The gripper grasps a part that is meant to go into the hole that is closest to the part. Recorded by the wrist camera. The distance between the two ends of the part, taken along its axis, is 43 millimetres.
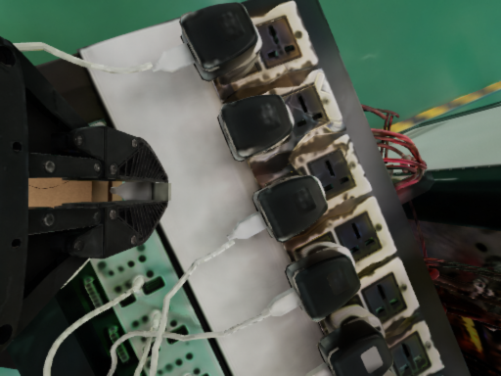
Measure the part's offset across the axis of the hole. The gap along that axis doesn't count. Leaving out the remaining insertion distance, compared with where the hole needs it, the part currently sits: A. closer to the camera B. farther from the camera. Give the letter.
A

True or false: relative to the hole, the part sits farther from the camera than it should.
False

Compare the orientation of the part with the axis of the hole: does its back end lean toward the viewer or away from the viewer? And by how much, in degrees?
21.9 degrees toward

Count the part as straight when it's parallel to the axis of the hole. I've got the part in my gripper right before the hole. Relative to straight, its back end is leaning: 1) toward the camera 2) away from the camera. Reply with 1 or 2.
1

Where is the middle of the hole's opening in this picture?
[110, 192]

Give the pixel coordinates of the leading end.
[112, 190]

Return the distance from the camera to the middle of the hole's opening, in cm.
22.6 cm

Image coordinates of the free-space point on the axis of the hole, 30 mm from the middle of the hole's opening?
[153, 193]

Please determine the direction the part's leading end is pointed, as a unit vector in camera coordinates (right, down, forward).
[-0.99, -0.02, 0.14]

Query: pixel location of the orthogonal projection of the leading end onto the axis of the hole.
[115, 192]

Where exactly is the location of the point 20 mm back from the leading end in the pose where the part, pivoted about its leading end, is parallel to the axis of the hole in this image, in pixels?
[142, 190]

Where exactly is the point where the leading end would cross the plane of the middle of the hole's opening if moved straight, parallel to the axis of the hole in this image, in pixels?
[106, 190]

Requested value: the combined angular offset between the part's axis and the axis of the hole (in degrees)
21.9
